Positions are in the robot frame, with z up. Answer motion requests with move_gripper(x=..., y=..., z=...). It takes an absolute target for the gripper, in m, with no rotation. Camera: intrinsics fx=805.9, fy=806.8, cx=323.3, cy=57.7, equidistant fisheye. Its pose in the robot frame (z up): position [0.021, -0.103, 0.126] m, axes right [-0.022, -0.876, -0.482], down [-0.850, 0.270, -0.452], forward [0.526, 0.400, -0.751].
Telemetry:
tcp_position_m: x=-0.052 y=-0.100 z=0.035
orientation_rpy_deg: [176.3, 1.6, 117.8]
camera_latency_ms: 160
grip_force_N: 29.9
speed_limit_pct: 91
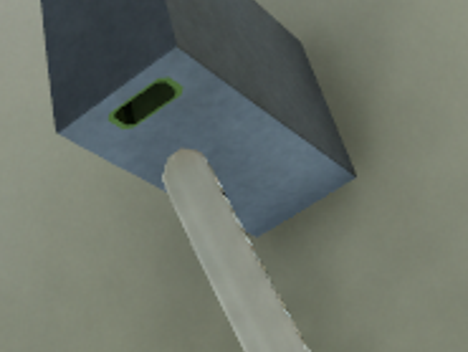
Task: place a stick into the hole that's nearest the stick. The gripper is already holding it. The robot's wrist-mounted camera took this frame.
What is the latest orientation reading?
[176.3, 1.6, 117.8]

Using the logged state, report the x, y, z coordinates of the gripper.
x=-0.052 y=-0.100 z=0.035

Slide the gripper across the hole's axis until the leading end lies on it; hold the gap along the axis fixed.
move_gripper(x=-0.053, y=-0.098, z=0.036)
